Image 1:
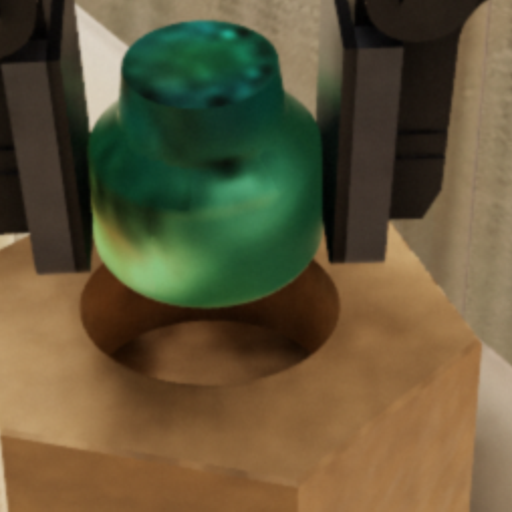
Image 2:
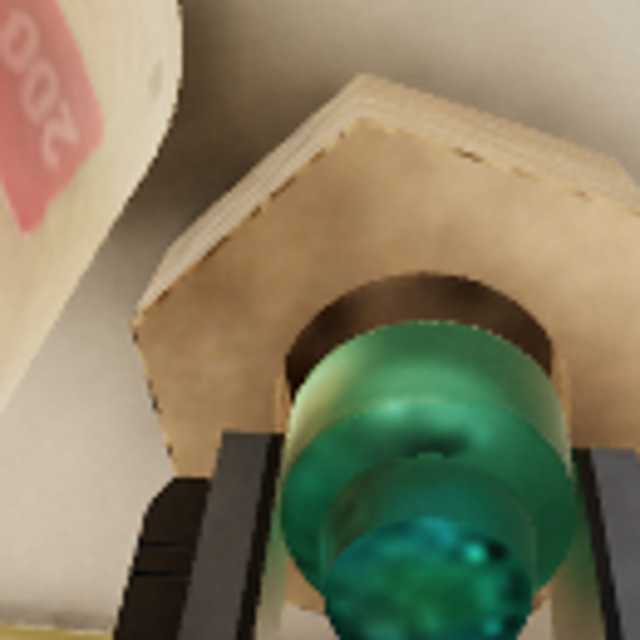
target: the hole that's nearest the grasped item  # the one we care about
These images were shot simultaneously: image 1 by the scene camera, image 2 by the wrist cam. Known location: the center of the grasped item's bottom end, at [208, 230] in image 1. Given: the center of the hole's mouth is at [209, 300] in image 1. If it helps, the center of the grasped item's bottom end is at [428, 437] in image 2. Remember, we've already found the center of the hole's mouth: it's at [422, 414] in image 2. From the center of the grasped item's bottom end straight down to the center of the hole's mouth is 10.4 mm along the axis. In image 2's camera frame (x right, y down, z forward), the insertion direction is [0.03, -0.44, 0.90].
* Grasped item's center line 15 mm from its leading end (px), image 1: [203, 144]
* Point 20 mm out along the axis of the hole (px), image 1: [206, 177]
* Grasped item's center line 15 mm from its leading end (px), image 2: [427, 518]
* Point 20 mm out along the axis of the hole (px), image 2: [428, 492]
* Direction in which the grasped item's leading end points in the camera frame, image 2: [0.06, -0.56, 0.83]
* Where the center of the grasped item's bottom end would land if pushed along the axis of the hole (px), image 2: [425, 400]
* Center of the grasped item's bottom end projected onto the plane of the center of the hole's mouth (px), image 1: [209, 292]
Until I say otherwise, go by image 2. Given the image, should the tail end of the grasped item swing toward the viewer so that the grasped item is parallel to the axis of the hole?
Yes
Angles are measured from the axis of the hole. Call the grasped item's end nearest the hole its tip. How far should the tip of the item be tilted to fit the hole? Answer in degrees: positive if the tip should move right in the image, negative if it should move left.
-2.7°
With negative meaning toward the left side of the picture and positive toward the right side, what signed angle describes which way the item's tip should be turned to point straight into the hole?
-2.7°
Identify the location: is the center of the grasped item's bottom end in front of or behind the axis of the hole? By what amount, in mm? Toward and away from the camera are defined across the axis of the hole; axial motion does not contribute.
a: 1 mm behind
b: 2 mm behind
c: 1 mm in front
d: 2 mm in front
d
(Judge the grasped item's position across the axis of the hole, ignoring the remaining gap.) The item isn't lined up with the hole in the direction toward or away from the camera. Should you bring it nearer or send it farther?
Farther
